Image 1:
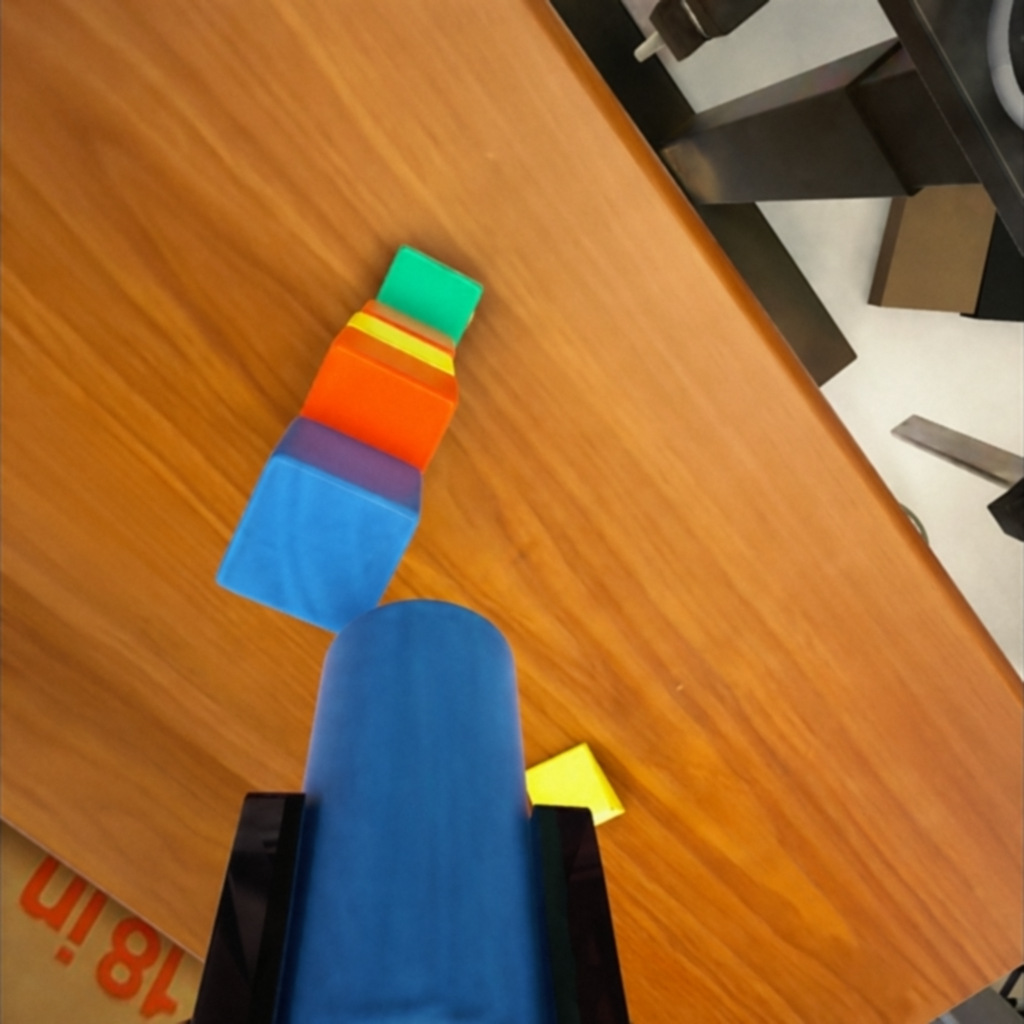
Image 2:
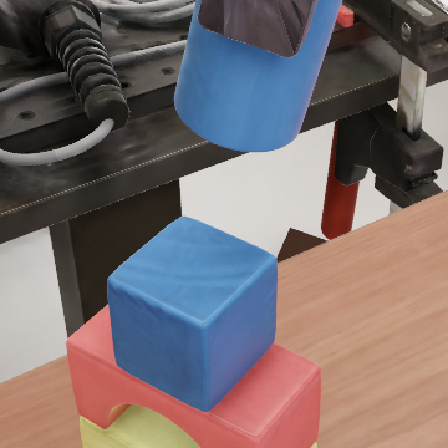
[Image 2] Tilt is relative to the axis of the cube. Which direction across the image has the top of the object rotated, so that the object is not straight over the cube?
Right
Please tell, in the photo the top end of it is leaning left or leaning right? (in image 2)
right
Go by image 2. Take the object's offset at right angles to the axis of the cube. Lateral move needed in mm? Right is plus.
-11.4 mm
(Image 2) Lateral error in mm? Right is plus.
11.4 mm
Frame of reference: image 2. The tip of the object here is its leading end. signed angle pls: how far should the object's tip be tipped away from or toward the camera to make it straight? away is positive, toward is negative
-3°
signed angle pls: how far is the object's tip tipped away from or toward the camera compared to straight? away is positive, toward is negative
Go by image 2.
+3°
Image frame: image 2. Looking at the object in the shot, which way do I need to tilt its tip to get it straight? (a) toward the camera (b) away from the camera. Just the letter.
a
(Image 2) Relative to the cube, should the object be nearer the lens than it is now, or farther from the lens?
Nearer
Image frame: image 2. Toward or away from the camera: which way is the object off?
Away from the camera
